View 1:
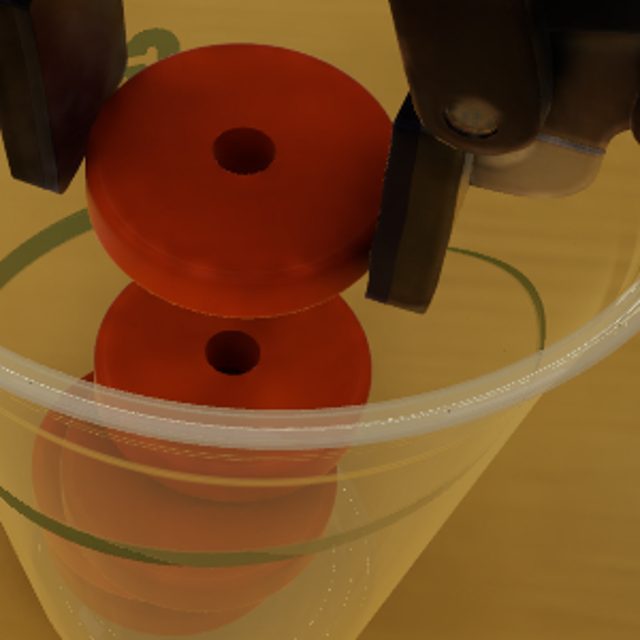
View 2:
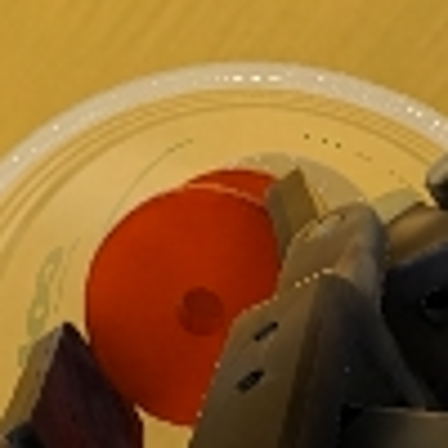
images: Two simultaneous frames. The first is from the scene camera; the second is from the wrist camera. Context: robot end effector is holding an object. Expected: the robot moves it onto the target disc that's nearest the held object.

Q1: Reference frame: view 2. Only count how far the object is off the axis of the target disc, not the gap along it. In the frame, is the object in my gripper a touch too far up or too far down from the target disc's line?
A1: up
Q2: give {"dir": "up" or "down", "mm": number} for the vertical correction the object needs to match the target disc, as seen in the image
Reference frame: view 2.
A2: {"dir": "down", "mm": 1}
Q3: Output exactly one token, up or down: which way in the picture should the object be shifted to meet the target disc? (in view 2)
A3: down
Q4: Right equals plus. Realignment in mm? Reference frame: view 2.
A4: 3 mm
